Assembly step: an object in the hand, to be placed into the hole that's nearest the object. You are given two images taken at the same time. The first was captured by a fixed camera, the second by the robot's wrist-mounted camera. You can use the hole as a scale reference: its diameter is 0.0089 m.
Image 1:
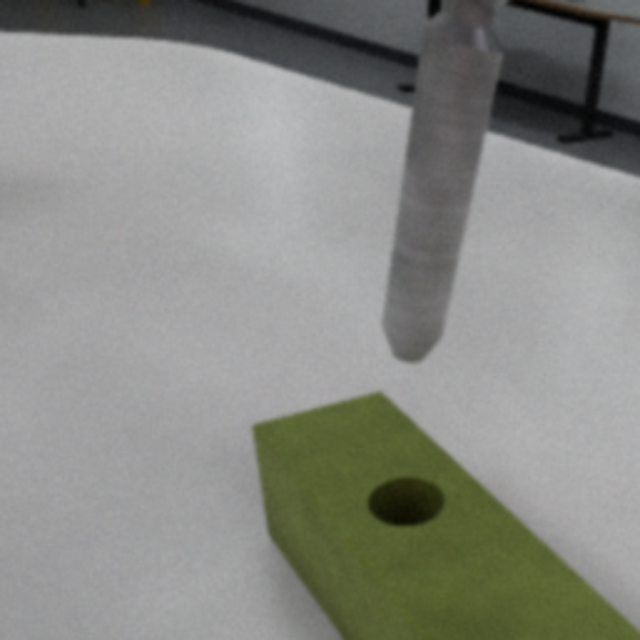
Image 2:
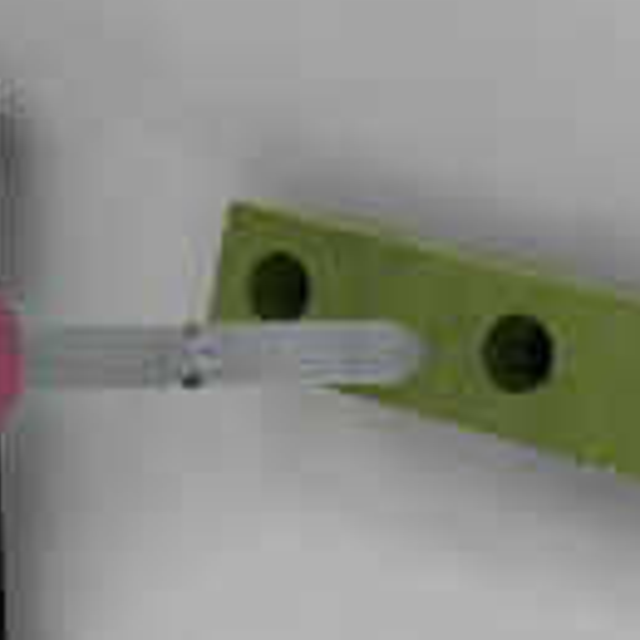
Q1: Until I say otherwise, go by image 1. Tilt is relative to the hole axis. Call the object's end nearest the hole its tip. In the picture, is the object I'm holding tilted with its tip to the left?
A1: Yes
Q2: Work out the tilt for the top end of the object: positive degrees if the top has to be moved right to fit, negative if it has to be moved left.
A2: -7°
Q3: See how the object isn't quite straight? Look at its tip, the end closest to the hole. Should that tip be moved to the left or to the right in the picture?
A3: Right
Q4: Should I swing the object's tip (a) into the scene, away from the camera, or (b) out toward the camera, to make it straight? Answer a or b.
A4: b
